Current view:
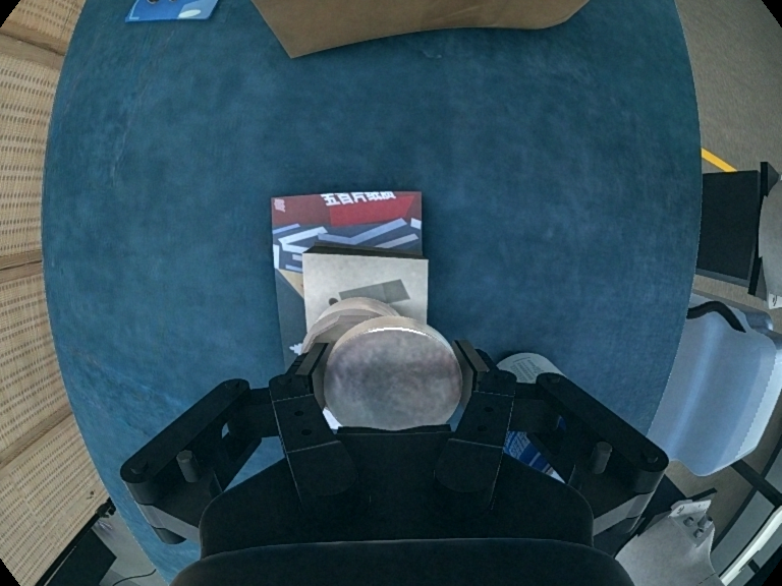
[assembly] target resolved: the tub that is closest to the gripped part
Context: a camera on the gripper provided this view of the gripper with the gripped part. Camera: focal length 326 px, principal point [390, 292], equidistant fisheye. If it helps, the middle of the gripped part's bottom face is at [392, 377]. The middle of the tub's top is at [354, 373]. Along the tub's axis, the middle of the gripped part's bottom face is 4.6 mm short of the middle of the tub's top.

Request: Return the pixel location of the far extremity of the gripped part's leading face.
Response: [384, 427]
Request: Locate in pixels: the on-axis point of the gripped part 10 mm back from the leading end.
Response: [392, 388]
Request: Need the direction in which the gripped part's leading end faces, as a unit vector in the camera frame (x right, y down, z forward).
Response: [-0.01, -0.26, 0.97]
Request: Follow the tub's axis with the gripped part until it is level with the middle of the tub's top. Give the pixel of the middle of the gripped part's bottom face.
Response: [392, 372]
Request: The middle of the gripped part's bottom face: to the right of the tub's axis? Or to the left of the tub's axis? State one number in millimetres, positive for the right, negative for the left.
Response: 17.2
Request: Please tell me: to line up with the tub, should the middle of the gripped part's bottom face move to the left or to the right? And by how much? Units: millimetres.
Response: Left, 17.2 mm
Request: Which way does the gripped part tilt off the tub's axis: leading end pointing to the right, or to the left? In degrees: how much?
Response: Left, 1°
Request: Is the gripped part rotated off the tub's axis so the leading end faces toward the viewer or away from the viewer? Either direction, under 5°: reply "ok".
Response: ok
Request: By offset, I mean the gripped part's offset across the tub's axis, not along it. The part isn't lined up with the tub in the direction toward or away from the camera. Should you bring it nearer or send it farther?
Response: Farther
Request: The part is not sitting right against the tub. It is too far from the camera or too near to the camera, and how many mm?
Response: Too near to the camera, by 3.0 mm.
